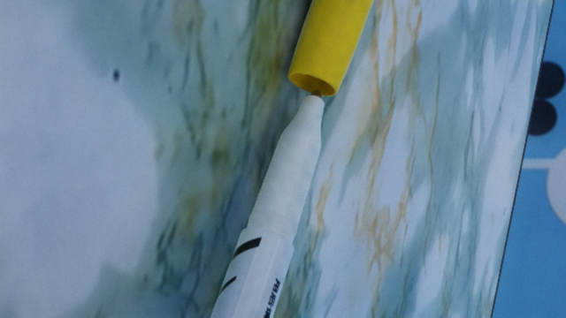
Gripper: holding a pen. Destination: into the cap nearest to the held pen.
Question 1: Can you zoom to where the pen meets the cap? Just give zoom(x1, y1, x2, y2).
zoom(210, 30, 410, 230)
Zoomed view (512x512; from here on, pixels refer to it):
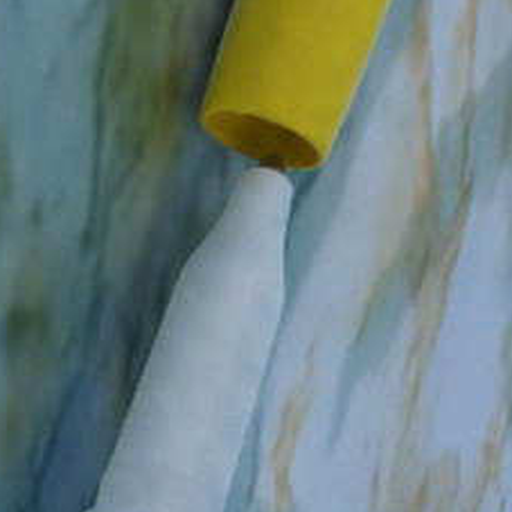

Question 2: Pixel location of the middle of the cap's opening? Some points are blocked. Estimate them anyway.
(261, 140)

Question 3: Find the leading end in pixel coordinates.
(276, 155)

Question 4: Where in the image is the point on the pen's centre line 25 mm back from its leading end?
(181, 440)

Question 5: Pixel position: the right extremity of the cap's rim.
(317, 160)

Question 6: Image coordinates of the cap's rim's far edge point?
(255, 158)

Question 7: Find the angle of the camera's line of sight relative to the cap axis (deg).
70.7 degrees

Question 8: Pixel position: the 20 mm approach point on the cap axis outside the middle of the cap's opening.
(175, 376)

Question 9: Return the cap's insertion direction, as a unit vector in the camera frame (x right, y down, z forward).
[0.34, -0.92, 0.22]

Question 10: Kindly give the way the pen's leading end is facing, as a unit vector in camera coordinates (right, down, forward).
[0.30, -0.86, 0.41]

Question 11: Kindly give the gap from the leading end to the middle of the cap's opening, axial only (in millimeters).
0.6 mm

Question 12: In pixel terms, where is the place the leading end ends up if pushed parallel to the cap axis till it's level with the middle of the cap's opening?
(279, 148)

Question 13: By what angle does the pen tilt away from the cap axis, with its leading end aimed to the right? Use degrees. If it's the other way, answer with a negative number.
-1.2

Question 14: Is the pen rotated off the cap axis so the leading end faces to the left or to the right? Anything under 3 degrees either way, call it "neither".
neither

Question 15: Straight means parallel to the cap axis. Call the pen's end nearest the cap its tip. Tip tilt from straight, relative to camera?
11.4° away from the camera.

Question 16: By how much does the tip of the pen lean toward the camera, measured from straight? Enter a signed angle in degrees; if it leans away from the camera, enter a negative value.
-11.4°

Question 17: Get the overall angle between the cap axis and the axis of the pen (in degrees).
11.5 degrees
